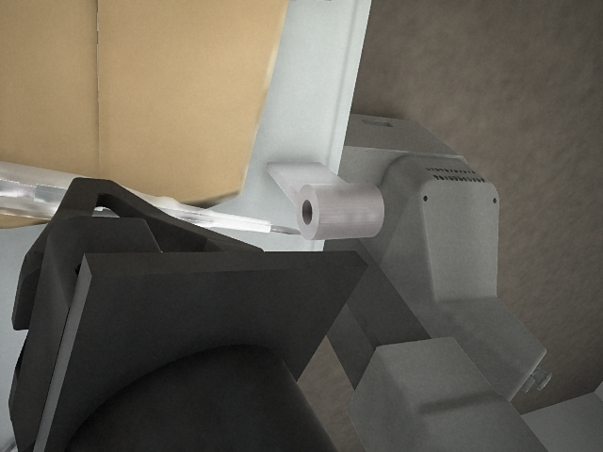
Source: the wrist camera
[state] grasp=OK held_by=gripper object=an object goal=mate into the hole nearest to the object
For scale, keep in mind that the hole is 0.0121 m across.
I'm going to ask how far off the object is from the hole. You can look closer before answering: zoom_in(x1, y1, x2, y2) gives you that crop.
zoom_in(220, 200, 330, 310)
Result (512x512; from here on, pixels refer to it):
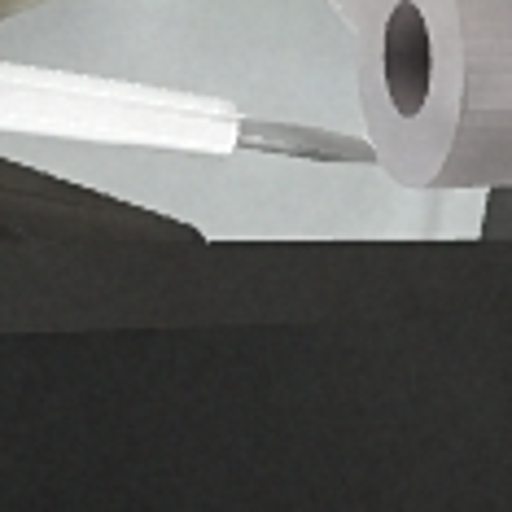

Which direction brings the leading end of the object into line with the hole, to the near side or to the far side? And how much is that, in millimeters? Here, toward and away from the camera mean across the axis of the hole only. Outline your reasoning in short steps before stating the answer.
Leading end at [371, 151], hole at [406, 59]
Gap along the axis ≈ 4.5 mm
Pushed straight in, it lands at [411, 149]
Its miss has a component of 0.8 px to the near side
Scale that way ≈ 3.96 px/mm
Offset = 0.8 / 3.96 = 0.2 mm
Final answer: far side, 0.2 mm

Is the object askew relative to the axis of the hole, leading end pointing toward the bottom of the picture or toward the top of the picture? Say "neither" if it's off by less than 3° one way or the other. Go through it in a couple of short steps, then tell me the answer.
Leading end at [371, 151]
30 mm back along its center line: [101, 111]
If it were straight, that would be at [86, 166]
The difference has a component of 54.8 px toward the top of the picture
At about 10.4 px/mm, that's 54.8 / 10.4 = 5.3 mm
Its back end leans asin(5.3 / 30) = 10° that way, so its leading end points toward the bottom of the picture
Final answer: down

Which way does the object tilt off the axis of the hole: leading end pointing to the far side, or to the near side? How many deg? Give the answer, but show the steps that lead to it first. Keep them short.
If it were straight, the object would be seen about 67° from end-on
It's seen about 60° from end-on
Its back end leans 67 - 60 = 7° to the near side, so its leading end points to the far side
Final answer: far side, 7°

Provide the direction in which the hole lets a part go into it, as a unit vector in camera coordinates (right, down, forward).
[0.92, -0.04, 0.40]

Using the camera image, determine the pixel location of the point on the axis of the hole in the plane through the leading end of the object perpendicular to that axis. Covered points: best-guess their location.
[366, 60]
